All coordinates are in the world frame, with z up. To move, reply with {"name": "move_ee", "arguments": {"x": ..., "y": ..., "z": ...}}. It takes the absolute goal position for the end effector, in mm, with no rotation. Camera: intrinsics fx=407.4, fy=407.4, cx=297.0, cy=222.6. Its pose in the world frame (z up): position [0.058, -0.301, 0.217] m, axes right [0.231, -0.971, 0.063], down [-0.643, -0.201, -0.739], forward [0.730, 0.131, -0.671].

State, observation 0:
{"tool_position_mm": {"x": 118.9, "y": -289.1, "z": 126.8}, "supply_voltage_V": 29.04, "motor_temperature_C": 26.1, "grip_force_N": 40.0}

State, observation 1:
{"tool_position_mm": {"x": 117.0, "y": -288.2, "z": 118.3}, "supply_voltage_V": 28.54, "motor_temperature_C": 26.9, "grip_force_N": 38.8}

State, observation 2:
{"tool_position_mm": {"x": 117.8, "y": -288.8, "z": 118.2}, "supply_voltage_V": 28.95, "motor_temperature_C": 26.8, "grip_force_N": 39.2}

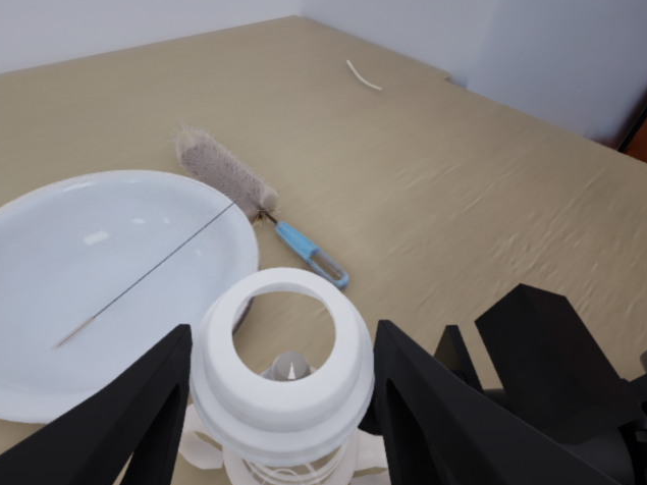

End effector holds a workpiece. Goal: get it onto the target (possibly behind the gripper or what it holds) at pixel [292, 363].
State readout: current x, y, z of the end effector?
{"x": 117.8, "y": -288.8, "z": 118.2}
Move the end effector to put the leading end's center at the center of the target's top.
{"name": "move_ee", "arguments": {"x": 124.1, "y": -290.6, "z": 107.8}}
